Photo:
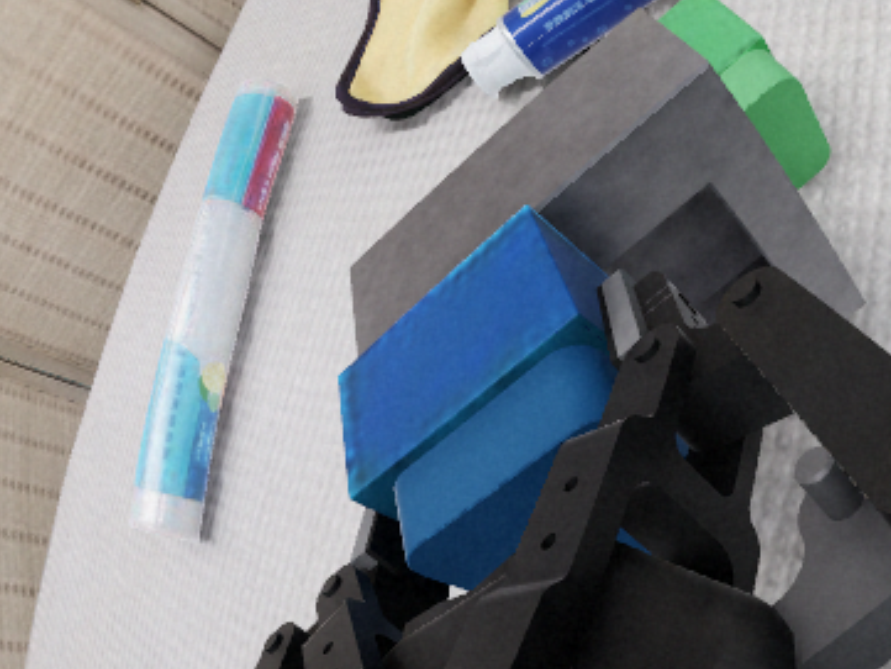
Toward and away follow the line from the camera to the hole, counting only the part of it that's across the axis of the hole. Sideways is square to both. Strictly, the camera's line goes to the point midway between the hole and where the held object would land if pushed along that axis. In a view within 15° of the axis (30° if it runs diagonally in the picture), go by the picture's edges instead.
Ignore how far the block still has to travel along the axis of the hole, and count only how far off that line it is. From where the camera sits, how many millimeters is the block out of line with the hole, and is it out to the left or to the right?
40 mm, to the left

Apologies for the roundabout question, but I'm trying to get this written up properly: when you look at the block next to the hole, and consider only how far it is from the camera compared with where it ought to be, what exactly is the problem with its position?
It's too close to the camera
